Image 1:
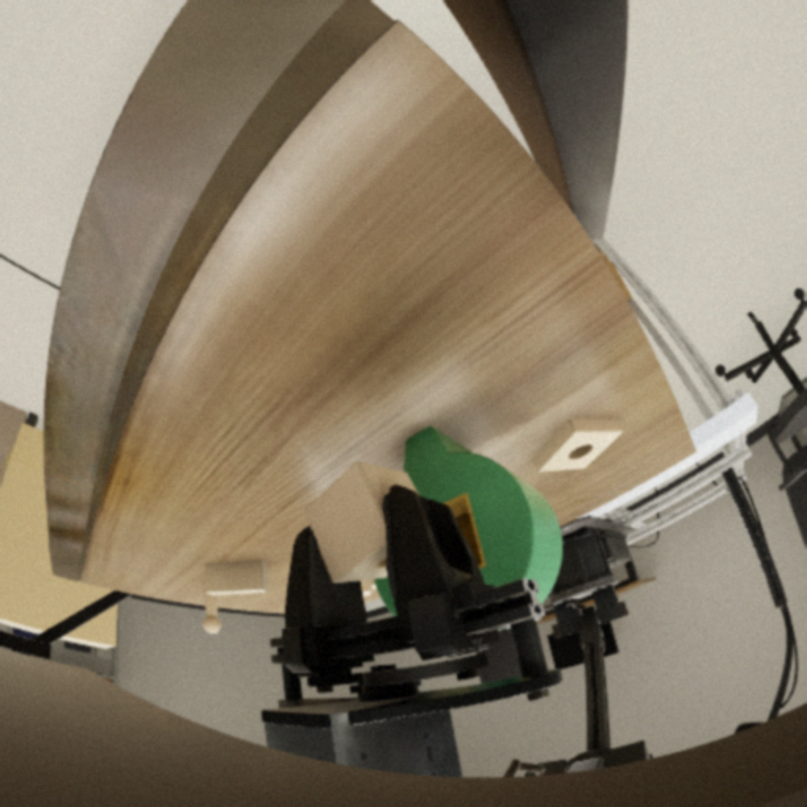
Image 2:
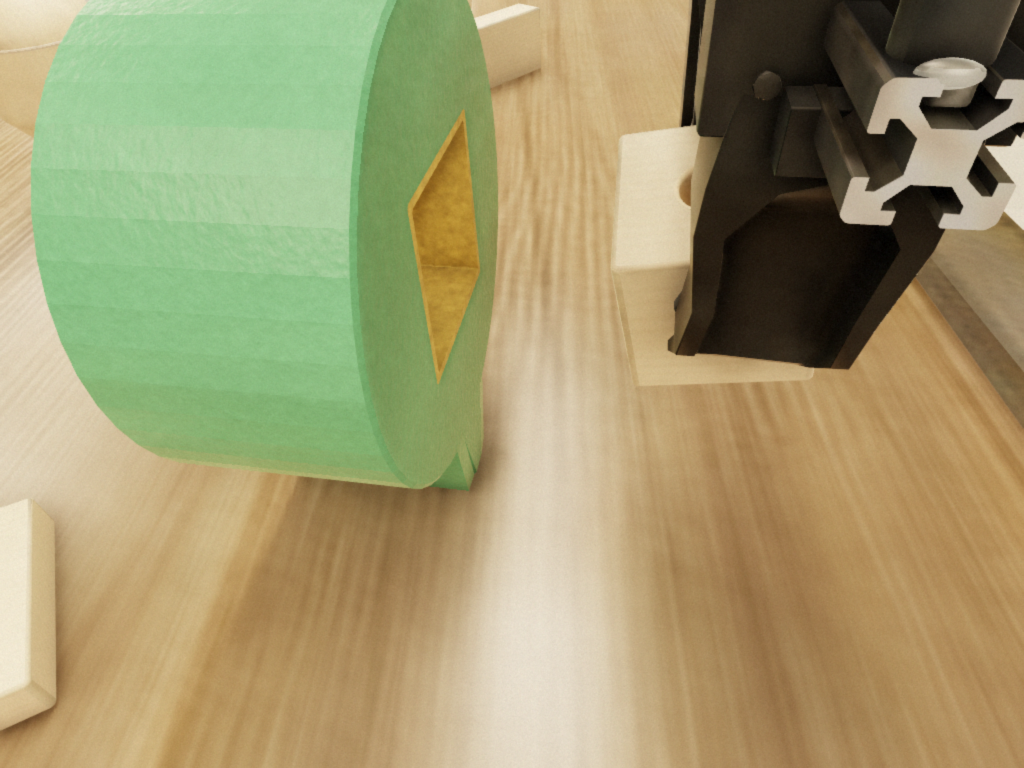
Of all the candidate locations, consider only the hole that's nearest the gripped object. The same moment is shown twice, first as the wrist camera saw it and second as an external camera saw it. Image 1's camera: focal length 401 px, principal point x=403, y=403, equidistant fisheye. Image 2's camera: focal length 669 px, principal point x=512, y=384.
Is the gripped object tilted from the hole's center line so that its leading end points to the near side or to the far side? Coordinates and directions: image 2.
Far side

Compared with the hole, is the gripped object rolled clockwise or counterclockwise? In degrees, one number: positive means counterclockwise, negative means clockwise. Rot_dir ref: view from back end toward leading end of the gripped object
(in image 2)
+13

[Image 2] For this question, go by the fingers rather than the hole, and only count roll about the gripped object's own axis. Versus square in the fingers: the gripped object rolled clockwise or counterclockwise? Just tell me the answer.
Counterclockwise

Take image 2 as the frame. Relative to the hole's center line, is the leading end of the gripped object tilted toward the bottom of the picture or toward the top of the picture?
Down

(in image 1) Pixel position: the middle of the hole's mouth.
x=441, y=542

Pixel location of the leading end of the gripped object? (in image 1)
x=396, y=526

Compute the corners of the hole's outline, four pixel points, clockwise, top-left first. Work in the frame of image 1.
x=406, y=522, x=465, y=496, x=482, y=564, x=418, y=585

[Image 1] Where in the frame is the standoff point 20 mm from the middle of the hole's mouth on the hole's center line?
x=414, y=535

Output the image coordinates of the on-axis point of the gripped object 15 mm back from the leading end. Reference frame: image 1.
x=371, y=525

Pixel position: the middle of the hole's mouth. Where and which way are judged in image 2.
x=451, y=245

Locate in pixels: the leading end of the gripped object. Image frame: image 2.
x=624, y=264

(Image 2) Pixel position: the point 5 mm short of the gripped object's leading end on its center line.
x=654, y=261

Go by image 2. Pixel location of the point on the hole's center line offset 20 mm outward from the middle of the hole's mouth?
x=566, y=251

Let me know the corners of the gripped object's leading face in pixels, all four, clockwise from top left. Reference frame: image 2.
x=617, y=133, x=635, y=259, x=631, y=387, x=609, y=271

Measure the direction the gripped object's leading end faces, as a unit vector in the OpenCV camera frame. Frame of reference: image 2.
[-0.96, 0.04, 0.27]

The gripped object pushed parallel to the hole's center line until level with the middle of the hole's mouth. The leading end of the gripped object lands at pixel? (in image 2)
x=454, y=255

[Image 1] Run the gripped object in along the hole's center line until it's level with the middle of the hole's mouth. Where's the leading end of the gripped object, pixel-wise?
x=438, y=537

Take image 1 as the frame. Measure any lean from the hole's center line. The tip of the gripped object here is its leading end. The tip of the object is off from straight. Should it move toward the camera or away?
toward

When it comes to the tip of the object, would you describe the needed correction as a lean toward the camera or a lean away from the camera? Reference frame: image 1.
Toward
